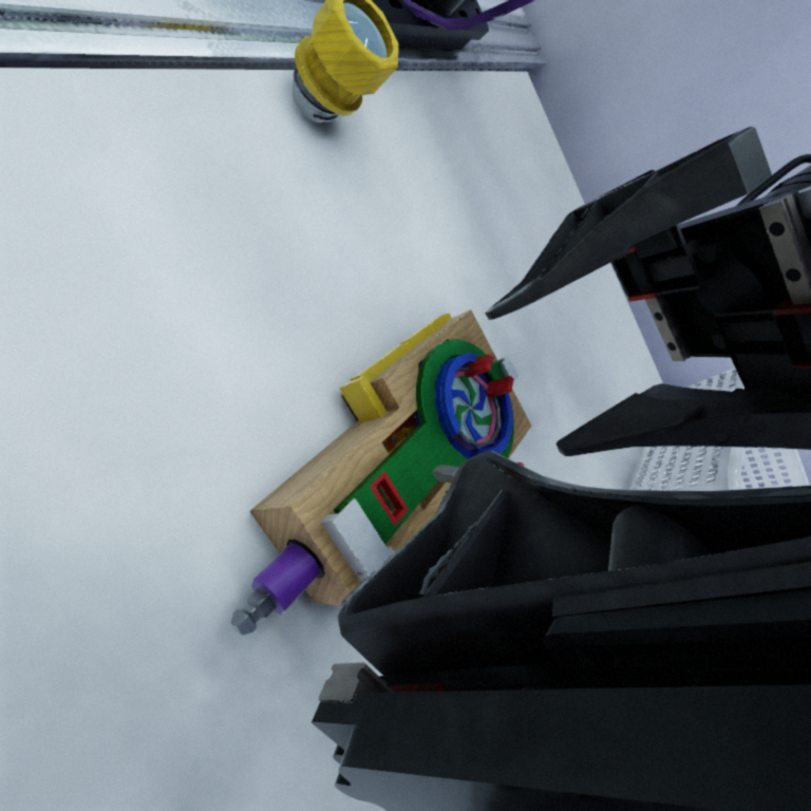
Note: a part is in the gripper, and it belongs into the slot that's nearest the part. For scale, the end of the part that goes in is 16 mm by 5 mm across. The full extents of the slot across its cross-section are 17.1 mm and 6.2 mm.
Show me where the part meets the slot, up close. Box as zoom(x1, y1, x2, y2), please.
zoom(350, 430, 470, 550)
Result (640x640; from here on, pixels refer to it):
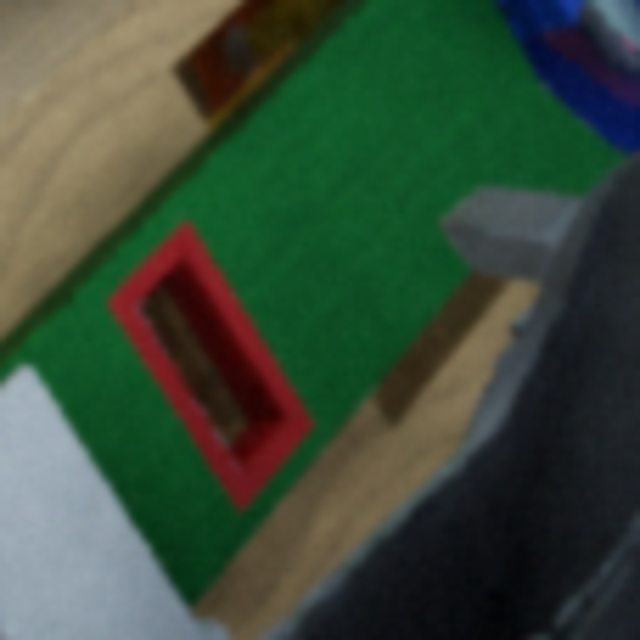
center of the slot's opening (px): [213, 364]
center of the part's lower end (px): [489, 278]
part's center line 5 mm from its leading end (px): [525, 284]
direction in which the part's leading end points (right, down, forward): [-0.49, 0.05, 0.87]
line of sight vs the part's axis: 34 degrees

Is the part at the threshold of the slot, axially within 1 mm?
no
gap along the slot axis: 32 mm
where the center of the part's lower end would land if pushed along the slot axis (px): [230, 313]

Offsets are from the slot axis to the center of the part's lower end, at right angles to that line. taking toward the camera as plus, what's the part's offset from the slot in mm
-3 mm

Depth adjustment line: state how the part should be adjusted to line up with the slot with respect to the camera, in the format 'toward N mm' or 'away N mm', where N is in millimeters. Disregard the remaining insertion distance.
toward 3 mm

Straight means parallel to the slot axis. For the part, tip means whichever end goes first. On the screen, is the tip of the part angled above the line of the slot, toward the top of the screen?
Yes

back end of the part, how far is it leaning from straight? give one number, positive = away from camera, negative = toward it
-14°

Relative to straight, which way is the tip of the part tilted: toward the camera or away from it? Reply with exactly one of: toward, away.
away

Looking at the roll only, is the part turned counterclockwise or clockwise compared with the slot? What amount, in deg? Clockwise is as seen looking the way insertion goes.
counterclockwise, 3 degrees
